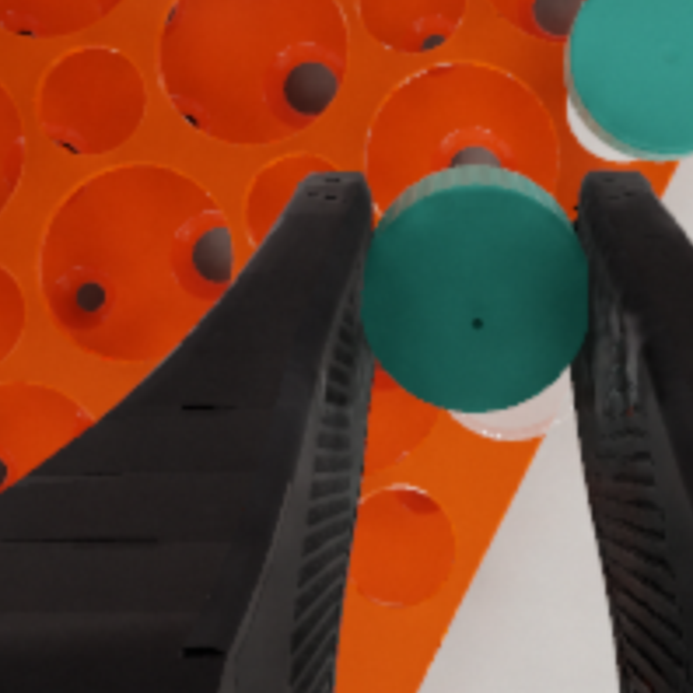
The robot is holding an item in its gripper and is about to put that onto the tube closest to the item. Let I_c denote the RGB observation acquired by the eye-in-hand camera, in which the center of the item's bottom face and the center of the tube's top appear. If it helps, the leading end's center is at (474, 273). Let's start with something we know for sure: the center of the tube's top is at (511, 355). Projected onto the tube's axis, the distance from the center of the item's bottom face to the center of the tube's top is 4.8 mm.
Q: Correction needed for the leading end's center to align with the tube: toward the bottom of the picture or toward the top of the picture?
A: Down
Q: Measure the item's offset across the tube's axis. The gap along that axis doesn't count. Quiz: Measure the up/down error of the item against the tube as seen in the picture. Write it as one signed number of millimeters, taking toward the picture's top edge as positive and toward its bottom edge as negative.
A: +8.3 mm
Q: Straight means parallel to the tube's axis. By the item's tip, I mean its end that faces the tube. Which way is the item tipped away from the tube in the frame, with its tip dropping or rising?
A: rising
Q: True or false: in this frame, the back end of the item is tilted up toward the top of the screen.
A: False
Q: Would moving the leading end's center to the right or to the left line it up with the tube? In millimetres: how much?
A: Right, 3.5 mm
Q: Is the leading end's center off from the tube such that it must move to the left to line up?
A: No
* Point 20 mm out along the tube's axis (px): (508, 379)
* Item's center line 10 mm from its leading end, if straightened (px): (469, 277)
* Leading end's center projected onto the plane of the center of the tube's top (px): (476, 271)
